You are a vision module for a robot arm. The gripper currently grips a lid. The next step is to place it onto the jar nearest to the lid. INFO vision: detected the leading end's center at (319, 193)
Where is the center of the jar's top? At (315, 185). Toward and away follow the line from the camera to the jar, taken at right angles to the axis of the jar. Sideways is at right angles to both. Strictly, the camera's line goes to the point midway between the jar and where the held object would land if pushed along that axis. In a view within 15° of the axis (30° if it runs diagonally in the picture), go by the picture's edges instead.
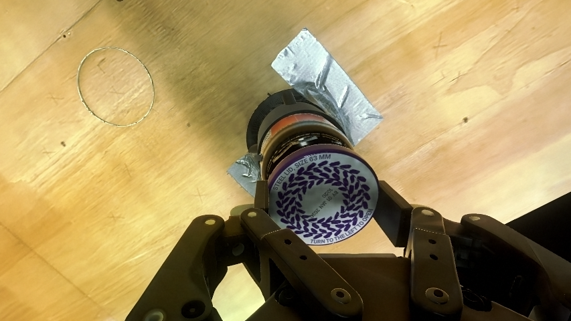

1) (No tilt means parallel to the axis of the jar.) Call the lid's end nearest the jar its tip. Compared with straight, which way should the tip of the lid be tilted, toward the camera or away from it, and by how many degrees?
Away from the camera, 8°
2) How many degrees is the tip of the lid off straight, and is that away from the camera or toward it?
8°, toward the camera
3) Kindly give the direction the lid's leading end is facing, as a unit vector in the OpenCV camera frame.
[-0.01, -0.45, 0.89]
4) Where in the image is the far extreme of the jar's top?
(331, 223)
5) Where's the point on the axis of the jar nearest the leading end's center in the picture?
(316, 189)
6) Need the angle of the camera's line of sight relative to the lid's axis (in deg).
35
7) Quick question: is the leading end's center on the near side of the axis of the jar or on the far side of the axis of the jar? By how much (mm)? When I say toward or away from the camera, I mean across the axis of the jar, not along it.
3.5 mm to the far side
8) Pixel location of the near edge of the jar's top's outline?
(296, 143)
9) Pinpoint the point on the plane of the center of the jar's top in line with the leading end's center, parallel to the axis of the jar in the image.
(317, 190)
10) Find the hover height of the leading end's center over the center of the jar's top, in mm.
5.4
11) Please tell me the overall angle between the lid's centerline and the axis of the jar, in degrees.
8
